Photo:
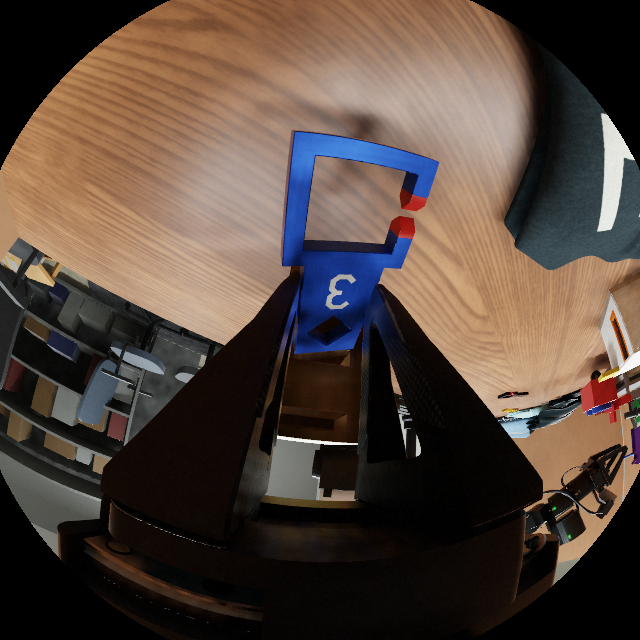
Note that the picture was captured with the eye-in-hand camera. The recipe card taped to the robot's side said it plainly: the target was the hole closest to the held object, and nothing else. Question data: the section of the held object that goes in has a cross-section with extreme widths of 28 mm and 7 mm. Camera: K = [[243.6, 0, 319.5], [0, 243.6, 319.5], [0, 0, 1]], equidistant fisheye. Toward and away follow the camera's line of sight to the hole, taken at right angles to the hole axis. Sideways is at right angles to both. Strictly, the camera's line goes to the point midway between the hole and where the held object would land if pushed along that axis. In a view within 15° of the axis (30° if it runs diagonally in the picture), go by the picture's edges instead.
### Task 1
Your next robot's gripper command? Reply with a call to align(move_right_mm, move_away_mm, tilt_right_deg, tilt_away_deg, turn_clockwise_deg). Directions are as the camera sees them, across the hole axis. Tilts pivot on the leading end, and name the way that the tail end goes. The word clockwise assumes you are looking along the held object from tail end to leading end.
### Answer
align(0.2, -3.4, 6, -13, 15)
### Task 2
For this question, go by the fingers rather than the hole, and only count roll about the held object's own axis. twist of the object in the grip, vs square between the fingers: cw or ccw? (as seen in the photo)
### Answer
ccw
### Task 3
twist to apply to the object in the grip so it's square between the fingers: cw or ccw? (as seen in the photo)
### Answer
cw
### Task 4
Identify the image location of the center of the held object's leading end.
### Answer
(323, 345)
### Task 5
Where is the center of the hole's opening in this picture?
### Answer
(320, 353)
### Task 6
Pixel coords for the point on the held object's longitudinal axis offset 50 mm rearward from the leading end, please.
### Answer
(346, 251)
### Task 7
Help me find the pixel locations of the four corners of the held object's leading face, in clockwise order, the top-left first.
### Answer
(292, 341), (349, 337), (353, 349), (294, 354)
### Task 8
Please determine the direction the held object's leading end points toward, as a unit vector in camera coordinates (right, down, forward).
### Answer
[-0.14, 0.69, 0.71]
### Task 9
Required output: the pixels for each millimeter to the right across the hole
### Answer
2.1
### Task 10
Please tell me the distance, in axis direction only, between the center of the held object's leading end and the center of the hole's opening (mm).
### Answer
3 mm
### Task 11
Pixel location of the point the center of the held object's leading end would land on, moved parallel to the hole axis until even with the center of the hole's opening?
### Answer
(322, 347)
